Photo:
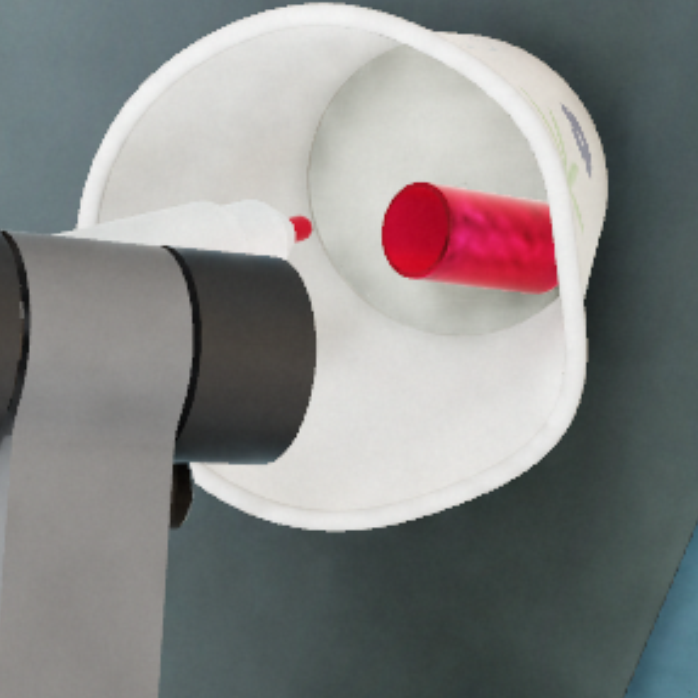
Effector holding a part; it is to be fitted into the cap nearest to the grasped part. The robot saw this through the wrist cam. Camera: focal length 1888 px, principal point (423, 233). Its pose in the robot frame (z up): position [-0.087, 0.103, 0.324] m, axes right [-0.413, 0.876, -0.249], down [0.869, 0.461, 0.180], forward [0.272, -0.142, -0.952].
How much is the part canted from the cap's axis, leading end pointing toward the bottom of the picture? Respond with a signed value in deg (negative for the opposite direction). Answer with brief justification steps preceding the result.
Leading end at (305, 226)
10 mm back along its center line: (266, 237)
If it were straight, that would be at (255, 219)
The difference has a component of 15.3 px toward the bottom of the picture
At about 6.85 px/mm, that's 15.3 / 6.85 = 2.2 mm
Its tail end leans asin(2.2 / 10) = 13° that way, so its leading end points toward the top of the picture
Answer: -13

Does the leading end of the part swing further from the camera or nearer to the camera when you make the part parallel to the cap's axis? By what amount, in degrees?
Nearer, 14°

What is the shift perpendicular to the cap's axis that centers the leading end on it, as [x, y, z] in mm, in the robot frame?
[-1.9, -0.2, -0.1]

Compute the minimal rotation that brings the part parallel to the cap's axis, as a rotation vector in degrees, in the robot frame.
[18, -6, -4]

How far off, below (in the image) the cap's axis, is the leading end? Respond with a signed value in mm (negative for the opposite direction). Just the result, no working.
1.9

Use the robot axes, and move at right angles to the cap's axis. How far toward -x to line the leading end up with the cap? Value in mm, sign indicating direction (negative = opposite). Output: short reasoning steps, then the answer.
Move toward the bottom of the picture ≈ -1.9 mm, along [0.92, 0.33, 0.22]
Move further from the camera ≈ -0.6 mm, along [0.40, -0.77, -0.50]
x: -1.9 × 0.92 + -0.6 × 0.4 = -2.0 mm
Answer: 2.0

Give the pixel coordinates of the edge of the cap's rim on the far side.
(385, 225)

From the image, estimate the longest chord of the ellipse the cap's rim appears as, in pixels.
86 px

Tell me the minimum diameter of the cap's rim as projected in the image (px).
61 px

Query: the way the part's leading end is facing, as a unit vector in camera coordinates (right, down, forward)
[0.51, -0.15, 0.85]

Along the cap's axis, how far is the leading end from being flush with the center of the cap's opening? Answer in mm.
23.1 mm

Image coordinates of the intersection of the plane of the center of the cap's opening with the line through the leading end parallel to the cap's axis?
(411, 241)
